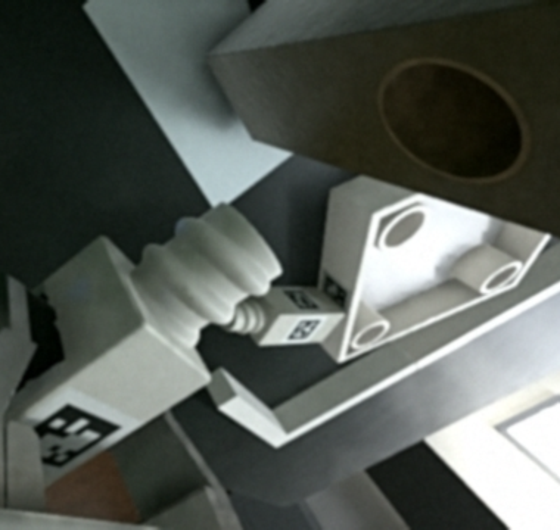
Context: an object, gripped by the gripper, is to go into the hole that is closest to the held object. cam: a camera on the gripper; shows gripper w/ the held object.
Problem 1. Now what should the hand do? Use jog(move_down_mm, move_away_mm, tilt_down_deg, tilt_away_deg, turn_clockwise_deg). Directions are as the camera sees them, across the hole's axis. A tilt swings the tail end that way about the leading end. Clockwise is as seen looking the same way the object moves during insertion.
jog(4.2, 2.5, 0, 1, 0)

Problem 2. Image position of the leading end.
[250, 236]

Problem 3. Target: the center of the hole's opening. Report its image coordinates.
[441, 124]

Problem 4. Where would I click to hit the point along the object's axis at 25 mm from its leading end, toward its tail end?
[157, 303]

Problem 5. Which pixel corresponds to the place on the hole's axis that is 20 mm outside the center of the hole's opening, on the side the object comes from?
[347, 191]

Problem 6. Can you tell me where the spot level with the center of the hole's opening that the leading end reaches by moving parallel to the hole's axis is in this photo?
[432, 103]
